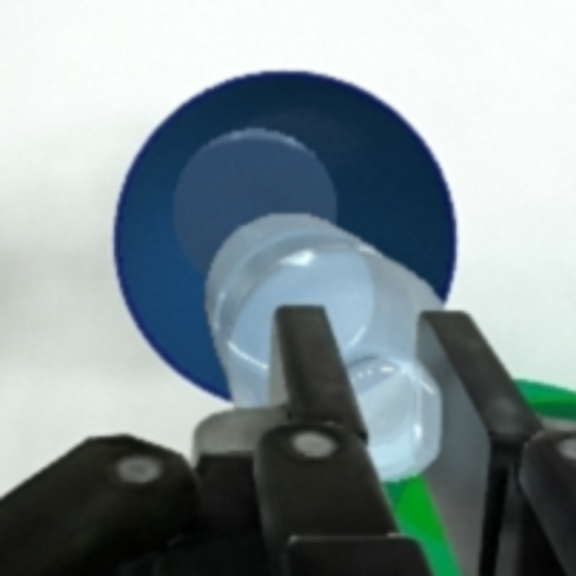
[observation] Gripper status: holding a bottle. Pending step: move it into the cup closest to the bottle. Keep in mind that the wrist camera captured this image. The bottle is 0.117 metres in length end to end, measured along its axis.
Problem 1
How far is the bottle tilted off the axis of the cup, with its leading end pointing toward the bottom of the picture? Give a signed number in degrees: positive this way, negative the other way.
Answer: 1
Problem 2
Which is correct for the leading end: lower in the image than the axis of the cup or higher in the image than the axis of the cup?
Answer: lower
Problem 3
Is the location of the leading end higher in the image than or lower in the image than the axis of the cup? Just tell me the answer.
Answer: lower
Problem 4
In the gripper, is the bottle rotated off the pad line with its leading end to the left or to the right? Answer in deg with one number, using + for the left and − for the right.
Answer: -1
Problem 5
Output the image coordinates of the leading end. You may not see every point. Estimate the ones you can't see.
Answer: [289, 295]
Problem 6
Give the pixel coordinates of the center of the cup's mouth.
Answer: [284, 241]
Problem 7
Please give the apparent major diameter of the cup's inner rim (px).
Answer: 332 px
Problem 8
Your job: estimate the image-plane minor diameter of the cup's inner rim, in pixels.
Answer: 327 px
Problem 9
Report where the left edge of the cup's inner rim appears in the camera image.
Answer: [119, 240]
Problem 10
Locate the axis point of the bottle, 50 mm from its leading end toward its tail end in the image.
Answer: [318, 334]
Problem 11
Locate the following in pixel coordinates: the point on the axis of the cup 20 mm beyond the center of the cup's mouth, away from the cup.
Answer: [295, 252]
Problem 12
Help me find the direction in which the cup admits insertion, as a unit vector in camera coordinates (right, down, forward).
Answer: [0.04, -0.01, 1.00]
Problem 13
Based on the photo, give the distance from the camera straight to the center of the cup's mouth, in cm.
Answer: 27.7 cm
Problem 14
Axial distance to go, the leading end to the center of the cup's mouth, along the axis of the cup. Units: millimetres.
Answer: Can't tell exactly when looking along the axis: roughly 0 to 7 mm. A look from the side would settle it.
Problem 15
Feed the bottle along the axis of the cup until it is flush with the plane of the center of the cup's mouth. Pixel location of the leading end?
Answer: [287, 293]
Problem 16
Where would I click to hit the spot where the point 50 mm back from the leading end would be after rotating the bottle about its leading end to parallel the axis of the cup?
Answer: [320, 339]
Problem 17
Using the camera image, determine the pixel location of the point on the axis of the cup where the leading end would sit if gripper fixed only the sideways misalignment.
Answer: [286, 242]
